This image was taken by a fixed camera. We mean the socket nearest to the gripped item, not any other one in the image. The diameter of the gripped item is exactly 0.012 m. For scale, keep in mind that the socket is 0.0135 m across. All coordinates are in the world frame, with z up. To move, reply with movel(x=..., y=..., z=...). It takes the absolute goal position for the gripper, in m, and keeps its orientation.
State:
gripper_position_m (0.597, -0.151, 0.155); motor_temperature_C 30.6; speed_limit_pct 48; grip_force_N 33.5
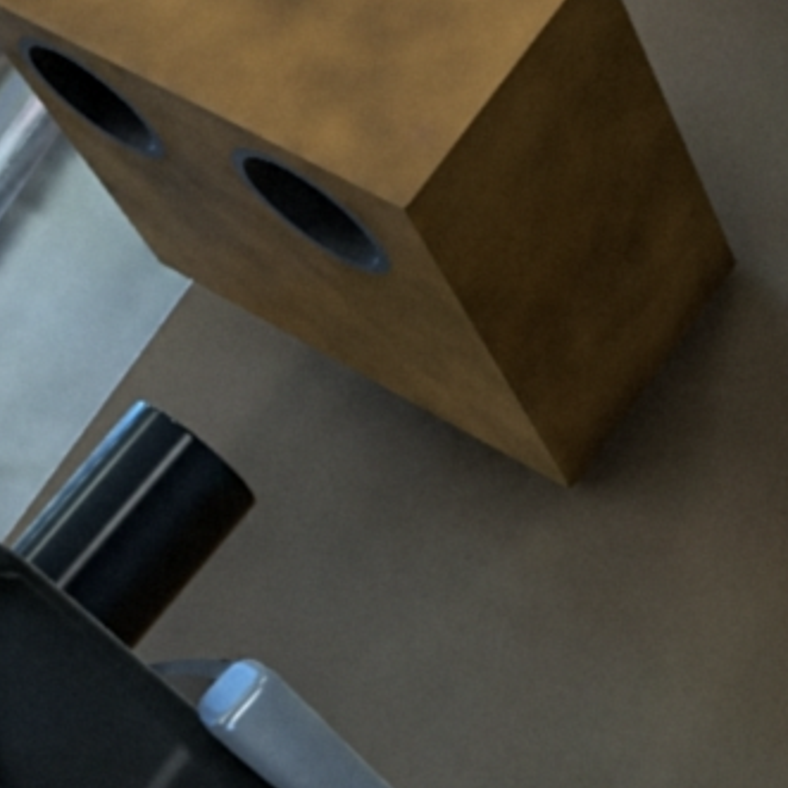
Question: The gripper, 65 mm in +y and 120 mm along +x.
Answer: movel(x=0.717, y=-0.086, z=0.155)
